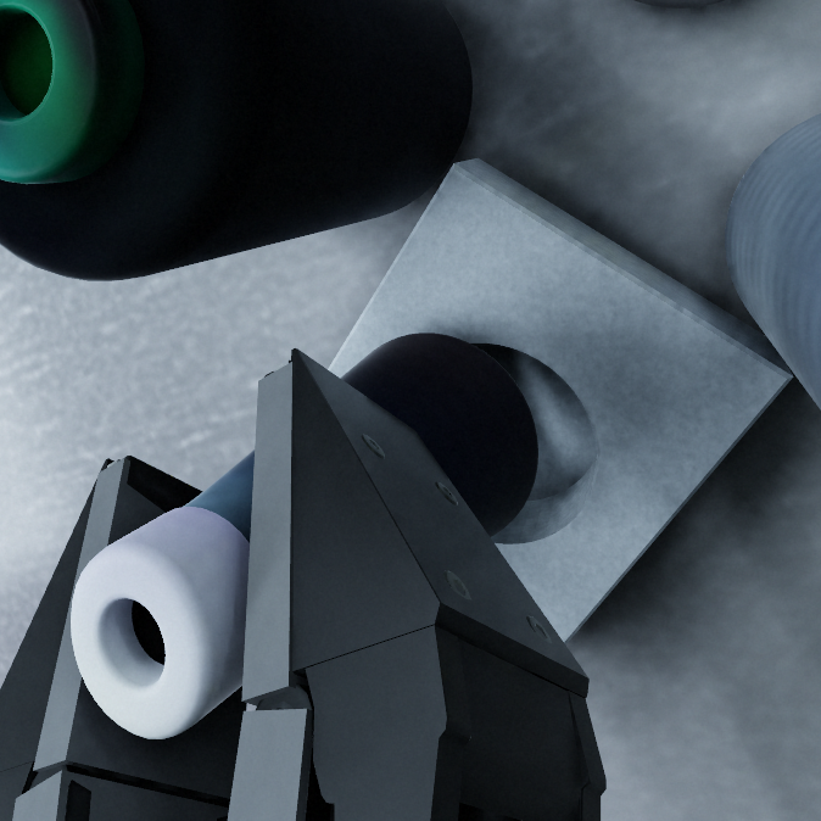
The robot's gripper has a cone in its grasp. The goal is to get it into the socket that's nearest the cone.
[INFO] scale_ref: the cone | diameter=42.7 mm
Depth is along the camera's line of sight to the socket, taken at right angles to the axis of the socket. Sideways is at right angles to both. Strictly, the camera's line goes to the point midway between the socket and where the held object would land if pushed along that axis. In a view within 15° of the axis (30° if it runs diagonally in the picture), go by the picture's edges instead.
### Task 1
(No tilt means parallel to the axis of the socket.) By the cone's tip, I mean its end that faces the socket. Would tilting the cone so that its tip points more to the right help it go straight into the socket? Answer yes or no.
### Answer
no
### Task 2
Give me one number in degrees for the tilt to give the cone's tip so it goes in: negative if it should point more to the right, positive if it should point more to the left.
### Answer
+8°
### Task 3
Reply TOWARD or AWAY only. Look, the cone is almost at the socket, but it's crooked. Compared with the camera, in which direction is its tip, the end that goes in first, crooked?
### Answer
AWAY
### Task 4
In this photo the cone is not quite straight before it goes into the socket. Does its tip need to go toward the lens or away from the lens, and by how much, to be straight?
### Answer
Toward the lens, 3°
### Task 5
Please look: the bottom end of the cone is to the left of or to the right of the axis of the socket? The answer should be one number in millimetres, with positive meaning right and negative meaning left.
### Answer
-9.8
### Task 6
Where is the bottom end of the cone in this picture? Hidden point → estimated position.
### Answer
(437, 433)
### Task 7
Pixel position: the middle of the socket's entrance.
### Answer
(488, 443)
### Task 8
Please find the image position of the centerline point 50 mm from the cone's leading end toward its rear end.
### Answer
(320, 514)
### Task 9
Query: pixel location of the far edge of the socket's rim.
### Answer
(441, 521)
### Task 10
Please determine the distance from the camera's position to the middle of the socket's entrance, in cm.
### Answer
17.4 cm
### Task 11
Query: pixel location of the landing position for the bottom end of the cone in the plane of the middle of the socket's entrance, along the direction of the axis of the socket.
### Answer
(446, 421)
